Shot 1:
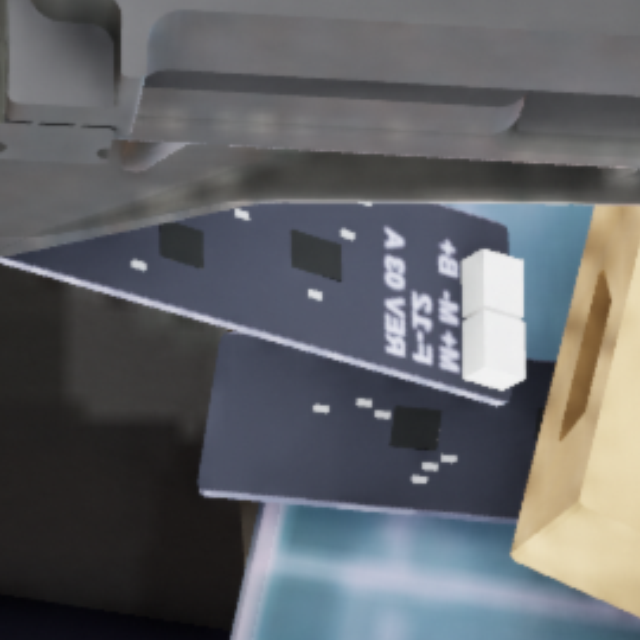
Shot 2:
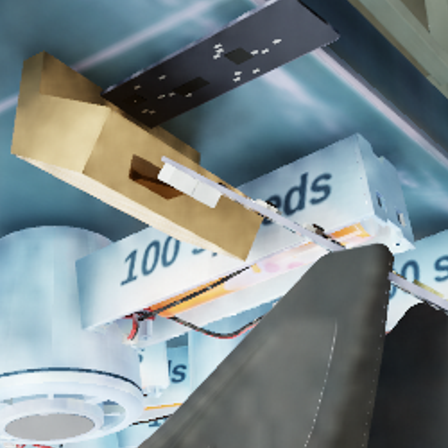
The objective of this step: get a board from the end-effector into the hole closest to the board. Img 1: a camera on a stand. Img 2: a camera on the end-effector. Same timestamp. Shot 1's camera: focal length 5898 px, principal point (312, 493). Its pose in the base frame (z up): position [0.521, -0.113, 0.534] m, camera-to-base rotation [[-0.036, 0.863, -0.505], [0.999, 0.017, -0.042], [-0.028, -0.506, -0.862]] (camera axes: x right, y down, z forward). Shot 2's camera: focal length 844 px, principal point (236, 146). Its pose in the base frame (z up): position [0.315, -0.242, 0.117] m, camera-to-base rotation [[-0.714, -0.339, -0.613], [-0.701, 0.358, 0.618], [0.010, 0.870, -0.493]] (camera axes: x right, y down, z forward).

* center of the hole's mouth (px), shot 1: (590, 348)
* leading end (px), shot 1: (518, 309)
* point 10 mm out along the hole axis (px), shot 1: (504, 307)
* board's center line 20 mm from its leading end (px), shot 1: (356, 261)
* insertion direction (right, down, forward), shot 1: [0.87, 0.39, 0.28]
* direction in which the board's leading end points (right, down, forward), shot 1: [0.81, 0.22, 0.54]
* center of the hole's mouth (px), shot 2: (159, 181)
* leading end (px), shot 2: (191, 184)
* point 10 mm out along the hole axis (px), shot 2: (190, 190)
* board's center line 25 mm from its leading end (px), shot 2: (248, 214)
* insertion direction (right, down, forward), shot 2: [-0.73, -0.15, 0.67]
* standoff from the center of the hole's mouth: 7.9 mm
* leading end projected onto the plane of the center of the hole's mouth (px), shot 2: (166, 177)
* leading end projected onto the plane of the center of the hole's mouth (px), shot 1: (585, 341)

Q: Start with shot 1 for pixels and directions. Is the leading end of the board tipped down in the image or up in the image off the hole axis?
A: up

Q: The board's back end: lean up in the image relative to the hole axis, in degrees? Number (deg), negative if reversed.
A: -7

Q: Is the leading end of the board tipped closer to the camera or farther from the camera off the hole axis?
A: farther

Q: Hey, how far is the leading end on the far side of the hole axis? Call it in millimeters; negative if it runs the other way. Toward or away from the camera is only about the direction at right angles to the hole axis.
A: 2.3

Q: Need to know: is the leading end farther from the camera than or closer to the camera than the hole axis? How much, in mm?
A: 2.3 mm farther

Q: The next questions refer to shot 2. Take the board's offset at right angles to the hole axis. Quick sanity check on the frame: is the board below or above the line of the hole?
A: Above

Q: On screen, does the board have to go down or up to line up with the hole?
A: Down

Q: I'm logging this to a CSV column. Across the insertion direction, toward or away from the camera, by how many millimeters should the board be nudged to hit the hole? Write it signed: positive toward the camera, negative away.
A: 1.9

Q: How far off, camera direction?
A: 1.9 mm too far from the camera.
